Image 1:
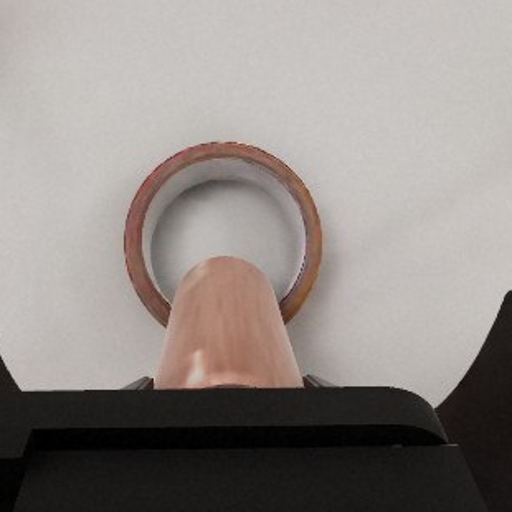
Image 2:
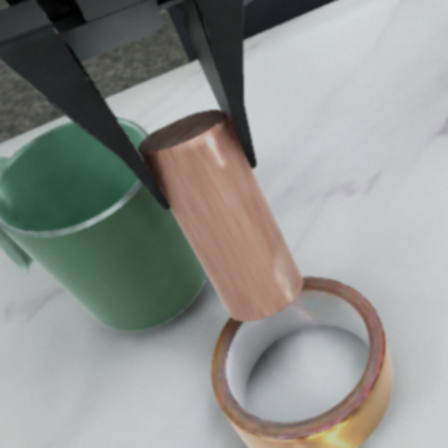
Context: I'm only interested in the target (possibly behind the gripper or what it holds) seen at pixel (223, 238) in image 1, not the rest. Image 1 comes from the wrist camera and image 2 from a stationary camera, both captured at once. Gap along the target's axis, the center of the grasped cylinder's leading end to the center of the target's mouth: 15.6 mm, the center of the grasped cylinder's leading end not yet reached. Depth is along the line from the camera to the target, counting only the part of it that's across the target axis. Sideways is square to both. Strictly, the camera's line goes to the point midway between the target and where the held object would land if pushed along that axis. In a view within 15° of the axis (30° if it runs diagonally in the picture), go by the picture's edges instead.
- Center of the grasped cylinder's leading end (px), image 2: (266, 295)
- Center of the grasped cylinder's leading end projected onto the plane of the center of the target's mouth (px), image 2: (273, 310)
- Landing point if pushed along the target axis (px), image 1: (224, 307)
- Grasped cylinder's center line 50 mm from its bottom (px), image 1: (225, 364)
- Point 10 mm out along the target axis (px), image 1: (223, 234)

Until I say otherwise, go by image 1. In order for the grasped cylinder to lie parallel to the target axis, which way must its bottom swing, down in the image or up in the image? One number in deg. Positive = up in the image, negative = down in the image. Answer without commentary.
-22

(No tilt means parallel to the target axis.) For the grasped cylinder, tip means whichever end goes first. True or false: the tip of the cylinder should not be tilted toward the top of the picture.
True

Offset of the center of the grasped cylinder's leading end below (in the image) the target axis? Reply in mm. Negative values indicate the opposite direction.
31
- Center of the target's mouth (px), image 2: (297, 351)
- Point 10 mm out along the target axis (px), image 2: (293, 341)
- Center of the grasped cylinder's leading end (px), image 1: (224, 306)
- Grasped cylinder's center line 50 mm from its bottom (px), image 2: (227, 218)
